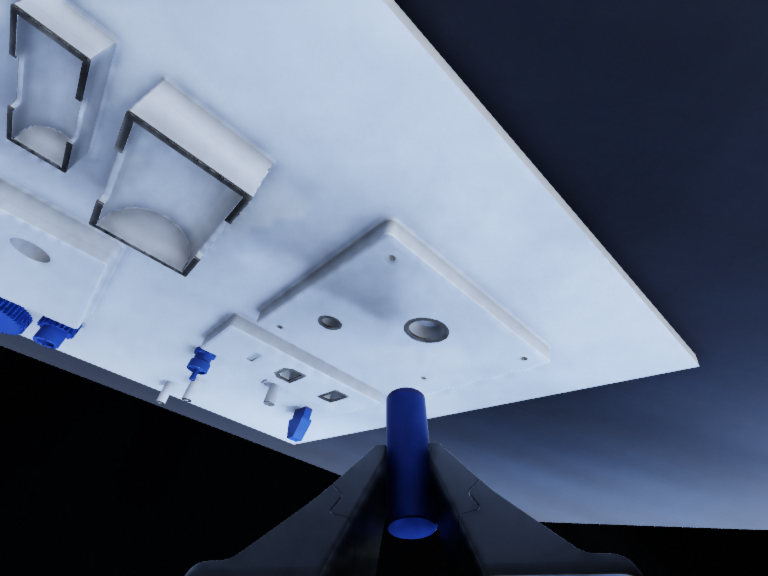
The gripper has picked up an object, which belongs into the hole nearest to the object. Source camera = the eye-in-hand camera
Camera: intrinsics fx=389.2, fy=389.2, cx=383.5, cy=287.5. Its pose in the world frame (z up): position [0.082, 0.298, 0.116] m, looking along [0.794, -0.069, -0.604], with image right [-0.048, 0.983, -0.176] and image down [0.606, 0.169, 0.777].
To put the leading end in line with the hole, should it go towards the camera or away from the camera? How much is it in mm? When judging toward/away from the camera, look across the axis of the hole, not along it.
Away, 4.9 mm

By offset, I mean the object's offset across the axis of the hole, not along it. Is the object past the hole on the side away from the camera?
No

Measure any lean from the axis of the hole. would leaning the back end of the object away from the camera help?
yes

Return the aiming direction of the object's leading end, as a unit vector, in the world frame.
[0.29, -0.15, -0.94]

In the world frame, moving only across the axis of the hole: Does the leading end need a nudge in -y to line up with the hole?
No

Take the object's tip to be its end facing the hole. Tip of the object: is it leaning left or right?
Left.

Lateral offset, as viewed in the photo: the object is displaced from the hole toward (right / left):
Left

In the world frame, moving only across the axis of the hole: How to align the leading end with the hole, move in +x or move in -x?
+x
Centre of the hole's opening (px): (426, 330)
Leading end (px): (405, 399)
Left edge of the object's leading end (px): (386, 398)
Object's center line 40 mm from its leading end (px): (410, 498)
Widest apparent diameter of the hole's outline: 35 px
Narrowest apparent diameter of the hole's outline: 19 px
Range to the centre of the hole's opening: 19.0 cm
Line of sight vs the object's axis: 51.7°
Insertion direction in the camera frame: [0.18, -0.78, 0.60]
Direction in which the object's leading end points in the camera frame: [0.00, -0.58, 0.81]
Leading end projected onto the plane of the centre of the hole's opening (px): (416, 323)
